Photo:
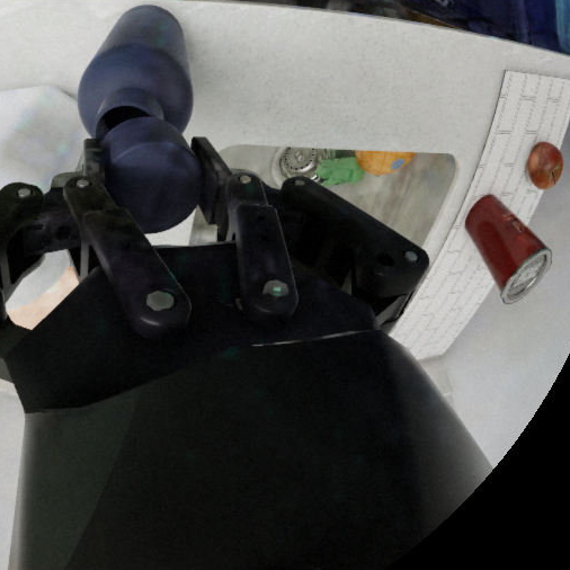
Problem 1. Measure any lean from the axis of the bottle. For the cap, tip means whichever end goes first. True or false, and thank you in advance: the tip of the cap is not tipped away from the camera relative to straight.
False

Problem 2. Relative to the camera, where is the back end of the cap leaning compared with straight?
Toward the camera

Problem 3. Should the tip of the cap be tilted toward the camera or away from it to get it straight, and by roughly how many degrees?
Toward the camera, 6°

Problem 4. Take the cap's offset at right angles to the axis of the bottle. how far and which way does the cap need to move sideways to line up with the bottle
10 mm left

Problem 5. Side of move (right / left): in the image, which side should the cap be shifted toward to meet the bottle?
Left

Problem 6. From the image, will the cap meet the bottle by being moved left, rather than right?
Yes

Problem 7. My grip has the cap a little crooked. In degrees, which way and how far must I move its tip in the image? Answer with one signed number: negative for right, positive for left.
-12°

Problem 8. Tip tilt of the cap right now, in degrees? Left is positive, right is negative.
+12°

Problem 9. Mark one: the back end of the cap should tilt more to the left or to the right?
left

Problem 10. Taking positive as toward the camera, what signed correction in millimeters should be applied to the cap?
-2 mm

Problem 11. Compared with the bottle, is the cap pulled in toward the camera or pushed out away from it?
Pulled in

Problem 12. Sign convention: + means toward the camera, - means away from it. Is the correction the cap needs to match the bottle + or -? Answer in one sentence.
The correction is -.
